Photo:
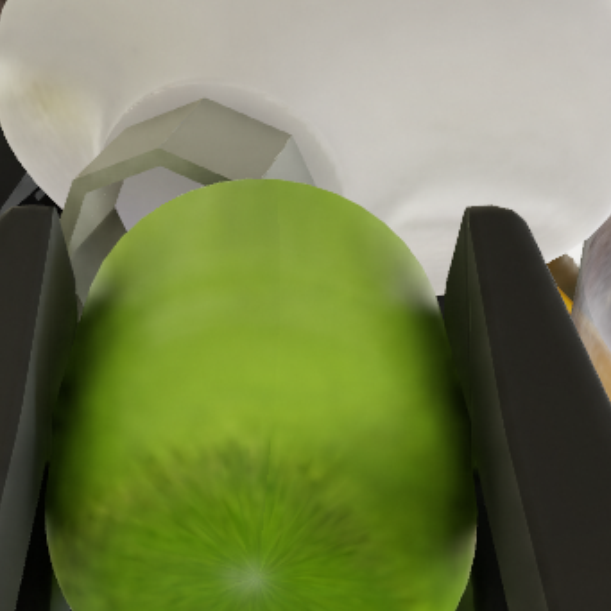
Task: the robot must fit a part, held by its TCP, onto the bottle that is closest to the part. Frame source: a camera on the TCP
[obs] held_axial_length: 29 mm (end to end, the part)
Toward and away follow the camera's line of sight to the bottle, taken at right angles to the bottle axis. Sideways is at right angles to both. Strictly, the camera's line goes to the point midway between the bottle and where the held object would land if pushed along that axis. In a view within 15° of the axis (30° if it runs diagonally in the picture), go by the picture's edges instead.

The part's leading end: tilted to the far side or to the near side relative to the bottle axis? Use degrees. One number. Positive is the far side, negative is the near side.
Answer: 10.0
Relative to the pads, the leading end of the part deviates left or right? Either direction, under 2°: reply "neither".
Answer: neither
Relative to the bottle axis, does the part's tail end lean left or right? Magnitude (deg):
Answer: 10.3° right
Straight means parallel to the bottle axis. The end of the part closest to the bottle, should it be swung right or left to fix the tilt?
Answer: It should be swung right.
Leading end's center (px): [260, 346]
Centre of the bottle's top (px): [168, 272]
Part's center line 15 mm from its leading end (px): [259, 447]
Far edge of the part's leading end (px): [177, 487]
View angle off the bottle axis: 30.9°
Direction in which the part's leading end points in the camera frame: [0.07, -0.27, 0.96]
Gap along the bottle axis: 9.5 mm
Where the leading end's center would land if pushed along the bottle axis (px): [290, 290]
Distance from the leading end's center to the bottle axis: 10.0 mm
